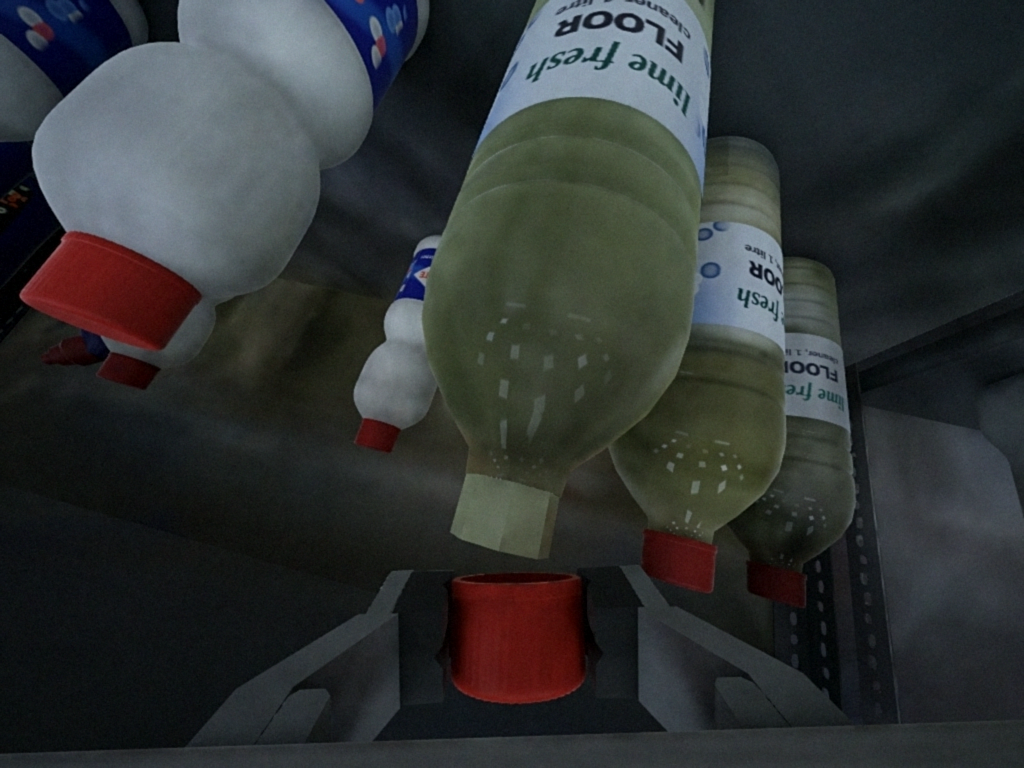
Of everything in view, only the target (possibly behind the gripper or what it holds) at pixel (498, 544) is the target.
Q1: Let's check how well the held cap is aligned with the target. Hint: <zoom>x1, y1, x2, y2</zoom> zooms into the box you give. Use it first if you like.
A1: <zoom>380, 460, 680, 760</zoom>
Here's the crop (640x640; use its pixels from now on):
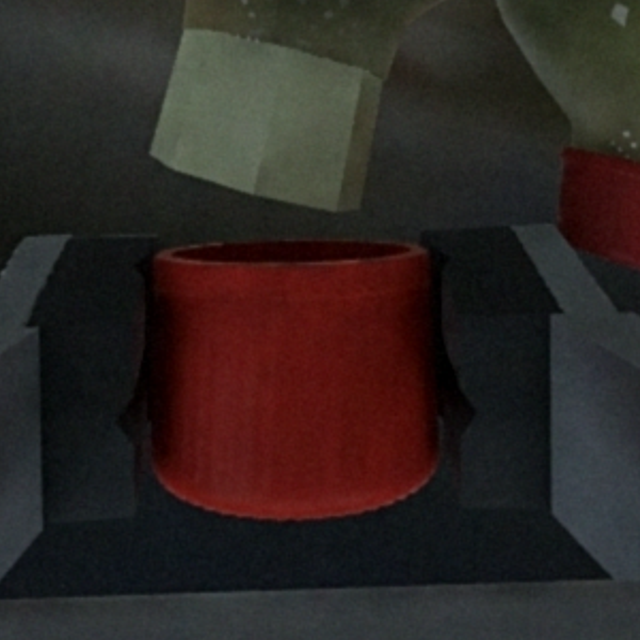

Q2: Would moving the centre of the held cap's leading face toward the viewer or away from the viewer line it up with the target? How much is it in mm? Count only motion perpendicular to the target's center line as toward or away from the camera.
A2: Unclear from this view: probably between 2.0 mm toward and 8.0 mm away. A closer look or another angle would help.

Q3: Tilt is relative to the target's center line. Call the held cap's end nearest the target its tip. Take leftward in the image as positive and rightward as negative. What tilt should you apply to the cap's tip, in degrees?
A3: -14.9°

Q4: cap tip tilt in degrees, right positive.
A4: -14.9

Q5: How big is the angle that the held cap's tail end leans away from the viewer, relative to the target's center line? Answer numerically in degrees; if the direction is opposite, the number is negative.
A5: -4.5

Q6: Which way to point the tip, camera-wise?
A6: Toward the camera.

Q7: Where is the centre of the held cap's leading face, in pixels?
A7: (290, 250)

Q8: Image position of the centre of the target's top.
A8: (252, 181)

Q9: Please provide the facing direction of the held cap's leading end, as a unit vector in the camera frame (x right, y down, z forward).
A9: [-0.02, -0.91, 0.42]

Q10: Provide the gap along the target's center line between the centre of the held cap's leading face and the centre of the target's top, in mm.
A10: 5.6

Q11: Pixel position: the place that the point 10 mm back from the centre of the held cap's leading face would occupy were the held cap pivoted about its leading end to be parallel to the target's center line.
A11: (269, 352)

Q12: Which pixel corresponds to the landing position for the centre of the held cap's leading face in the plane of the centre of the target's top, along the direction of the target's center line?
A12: (302, 196)
